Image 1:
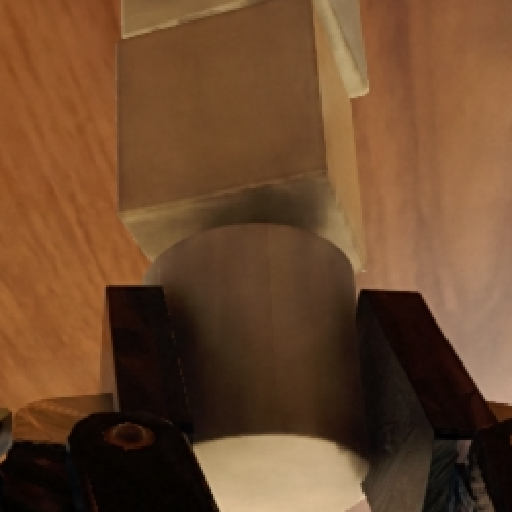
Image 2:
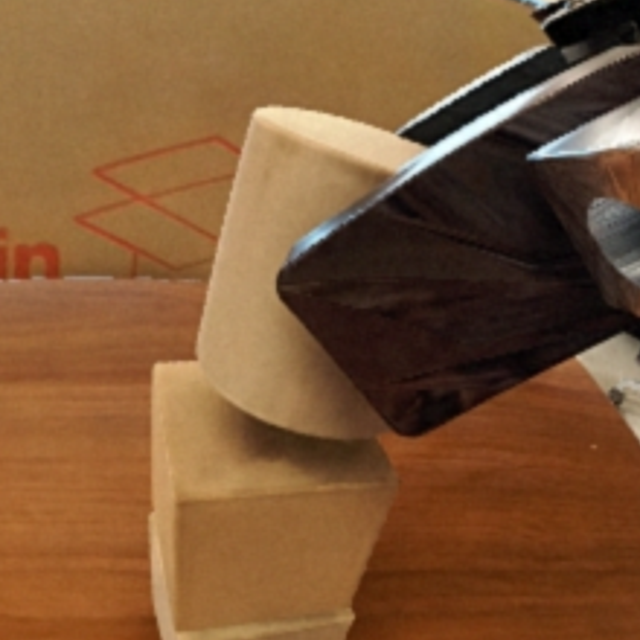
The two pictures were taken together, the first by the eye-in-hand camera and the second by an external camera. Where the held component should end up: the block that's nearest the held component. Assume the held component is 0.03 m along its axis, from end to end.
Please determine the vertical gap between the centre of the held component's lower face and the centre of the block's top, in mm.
7.9 mm
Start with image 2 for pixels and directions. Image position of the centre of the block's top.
[268, 414]
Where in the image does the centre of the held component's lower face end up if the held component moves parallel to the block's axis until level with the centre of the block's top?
[295, 416]
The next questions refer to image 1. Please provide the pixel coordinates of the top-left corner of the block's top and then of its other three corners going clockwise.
[113, 216], [327, 172], [370, 273], [180, 307]
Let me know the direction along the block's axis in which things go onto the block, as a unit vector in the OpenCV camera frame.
[0.01, -0.91, 0.41]
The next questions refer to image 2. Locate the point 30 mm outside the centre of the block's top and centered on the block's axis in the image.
[310, 201]
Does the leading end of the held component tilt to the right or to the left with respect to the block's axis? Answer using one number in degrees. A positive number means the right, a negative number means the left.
-5.6
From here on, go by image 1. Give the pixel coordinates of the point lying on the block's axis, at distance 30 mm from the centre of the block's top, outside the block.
[259, 446]
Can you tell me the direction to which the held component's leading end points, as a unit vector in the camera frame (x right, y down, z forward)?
[0.03, -0.87, 0.50]
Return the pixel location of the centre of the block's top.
[246, 246]
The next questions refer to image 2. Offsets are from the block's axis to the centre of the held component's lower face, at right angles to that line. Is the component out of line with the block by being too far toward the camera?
No
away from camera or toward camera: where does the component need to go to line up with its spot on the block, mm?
toward camera, 0.8 mm
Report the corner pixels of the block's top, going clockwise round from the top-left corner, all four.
[151, 360], [336, 357], [405, 482], [172, 500]
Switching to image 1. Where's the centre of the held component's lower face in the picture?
[247, 283]
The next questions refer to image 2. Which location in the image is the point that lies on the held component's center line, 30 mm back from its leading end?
[389, 147]
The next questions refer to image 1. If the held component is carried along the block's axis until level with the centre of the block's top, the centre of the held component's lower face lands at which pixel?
[244, 232]
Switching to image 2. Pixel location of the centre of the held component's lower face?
[306, 368]
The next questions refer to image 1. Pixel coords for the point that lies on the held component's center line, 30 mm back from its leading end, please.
[259, 485]
